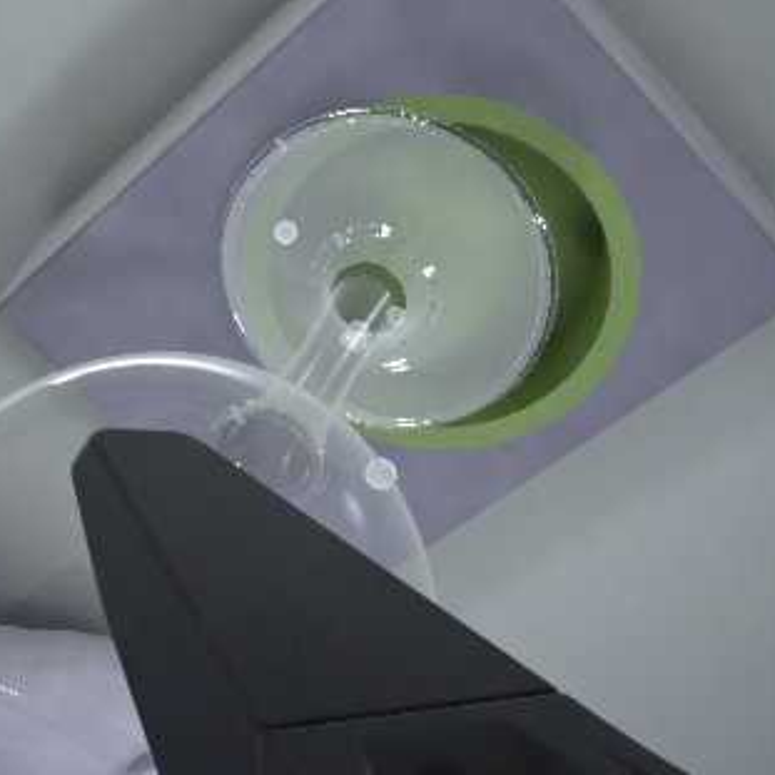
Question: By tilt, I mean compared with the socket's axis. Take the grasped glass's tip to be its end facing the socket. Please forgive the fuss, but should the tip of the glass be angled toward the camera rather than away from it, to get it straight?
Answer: Yes
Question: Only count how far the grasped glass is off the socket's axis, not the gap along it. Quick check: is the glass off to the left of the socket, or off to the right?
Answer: It's off to the left.
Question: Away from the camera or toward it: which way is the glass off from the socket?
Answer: toward
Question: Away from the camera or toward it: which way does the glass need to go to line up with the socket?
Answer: away
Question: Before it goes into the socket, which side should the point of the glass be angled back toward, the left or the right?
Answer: It should be angled back toward the left.
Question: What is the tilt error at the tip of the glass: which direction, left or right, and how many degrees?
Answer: Right, 9°
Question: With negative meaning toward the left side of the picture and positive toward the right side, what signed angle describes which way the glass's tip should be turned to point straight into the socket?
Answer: -9°
